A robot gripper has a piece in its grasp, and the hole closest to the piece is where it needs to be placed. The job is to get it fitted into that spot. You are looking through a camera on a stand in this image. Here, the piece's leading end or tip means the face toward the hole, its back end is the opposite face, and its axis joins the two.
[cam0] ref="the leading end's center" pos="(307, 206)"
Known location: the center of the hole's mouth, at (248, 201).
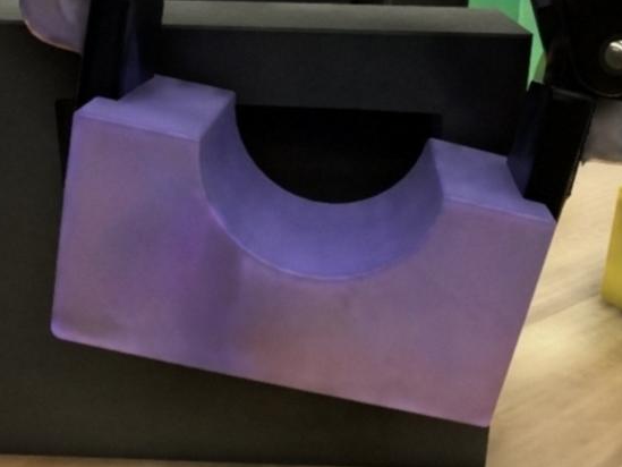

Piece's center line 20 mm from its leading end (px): (298, 242)
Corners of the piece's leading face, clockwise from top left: (135, 68), (517, 154), (462, 330), (111, 254)
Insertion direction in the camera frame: [0.03, -0.37, 0.93]
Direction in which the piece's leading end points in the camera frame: [0.04, -0.35, 0.93]
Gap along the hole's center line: 2.0 mm
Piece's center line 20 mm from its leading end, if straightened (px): (300, 243)
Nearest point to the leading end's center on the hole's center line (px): (247, 204)
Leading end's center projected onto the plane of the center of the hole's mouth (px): (307, 202)
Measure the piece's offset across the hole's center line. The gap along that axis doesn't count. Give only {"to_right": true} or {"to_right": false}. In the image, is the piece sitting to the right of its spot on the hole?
{"to_right": true}
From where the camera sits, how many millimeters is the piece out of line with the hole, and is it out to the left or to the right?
11.7 mm, to the right
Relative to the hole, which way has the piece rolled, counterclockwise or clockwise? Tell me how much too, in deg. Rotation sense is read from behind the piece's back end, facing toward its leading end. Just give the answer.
11° clockwise
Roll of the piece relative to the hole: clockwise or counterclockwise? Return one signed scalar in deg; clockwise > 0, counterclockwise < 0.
11
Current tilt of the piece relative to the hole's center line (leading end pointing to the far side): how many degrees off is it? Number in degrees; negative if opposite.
1
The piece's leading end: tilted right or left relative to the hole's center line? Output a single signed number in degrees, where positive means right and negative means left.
1
